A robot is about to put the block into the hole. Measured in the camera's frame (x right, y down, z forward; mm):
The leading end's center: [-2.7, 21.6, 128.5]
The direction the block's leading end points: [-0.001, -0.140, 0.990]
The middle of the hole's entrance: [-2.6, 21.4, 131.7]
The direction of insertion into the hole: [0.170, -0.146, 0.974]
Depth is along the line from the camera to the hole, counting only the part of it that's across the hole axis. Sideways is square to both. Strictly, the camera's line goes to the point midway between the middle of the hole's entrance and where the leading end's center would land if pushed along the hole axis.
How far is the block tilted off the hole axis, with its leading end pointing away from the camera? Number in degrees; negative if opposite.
6

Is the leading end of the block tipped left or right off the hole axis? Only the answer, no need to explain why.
Left

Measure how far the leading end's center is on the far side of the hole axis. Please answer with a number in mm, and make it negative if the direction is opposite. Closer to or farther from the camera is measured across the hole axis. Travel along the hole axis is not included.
-0.5
